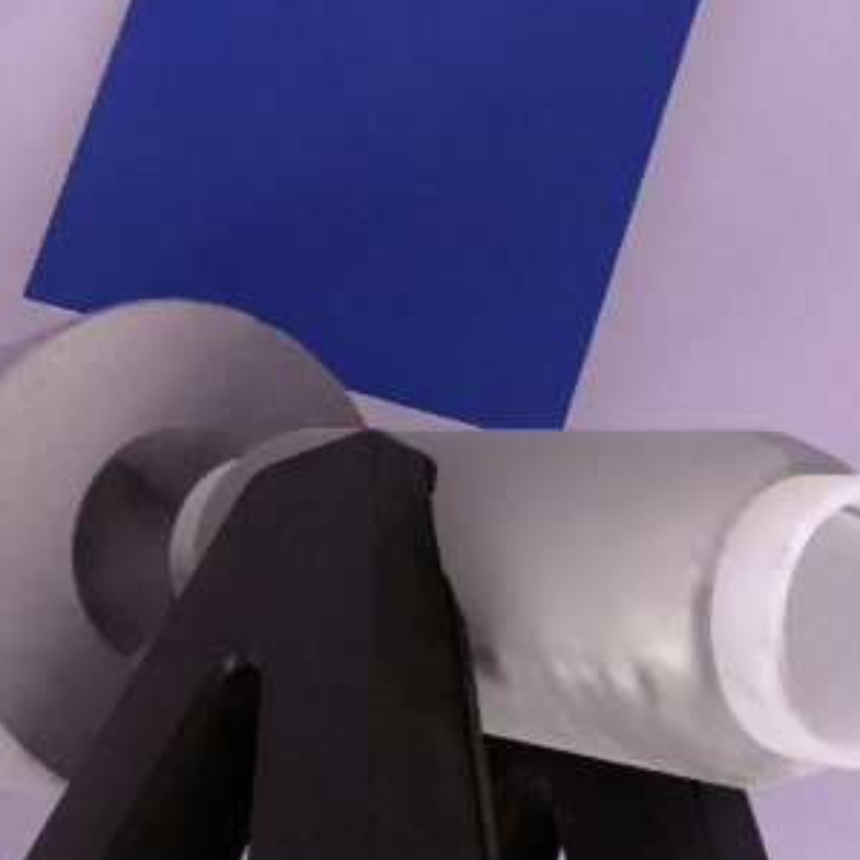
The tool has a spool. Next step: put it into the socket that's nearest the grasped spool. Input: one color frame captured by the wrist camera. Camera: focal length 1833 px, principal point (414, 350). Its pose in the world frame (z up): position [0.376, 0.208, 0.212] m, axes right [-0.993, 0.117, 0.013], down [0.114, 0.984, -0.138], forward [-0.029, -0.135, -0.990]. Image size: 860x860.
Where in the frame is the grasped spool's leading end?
(253, 552)

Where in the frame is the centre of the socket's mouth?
(189, 551)

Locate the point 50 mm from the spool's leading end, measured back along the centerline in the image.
(745, 606)

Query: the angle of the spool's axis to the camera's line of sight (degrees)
31°

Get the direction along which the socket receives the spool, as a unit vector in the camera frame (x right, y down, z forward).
[-0.55, 0.13, 0.82]

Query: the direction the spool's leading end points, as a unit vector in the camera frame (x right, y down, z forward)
[-0.59, 0.03, 0.81]

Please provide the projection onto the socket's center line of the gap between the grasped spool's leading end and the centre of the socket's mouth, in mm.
11.3 mm

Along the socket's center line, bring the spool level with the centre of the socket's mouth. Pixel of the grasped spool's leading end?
(185, 557)

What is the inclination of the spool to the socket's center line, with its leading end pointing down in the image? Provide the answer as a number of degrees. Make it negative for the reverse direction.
-5

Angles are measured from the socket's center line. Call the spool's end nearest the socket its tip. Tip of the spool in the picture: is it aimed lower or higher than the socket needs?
higher

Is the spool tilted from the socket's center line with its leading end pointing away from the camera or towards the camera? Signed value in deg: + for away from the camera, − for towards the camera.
-2

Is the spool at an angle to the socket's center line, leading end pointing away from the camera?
no

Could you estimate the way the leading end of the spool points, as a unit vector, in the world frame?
[0.57, -0.15, -0.81]

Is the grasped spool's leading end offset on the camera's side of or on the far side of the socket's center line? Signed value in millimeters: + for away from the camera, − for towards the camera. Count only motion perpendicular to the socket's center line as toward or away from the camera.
-0.4
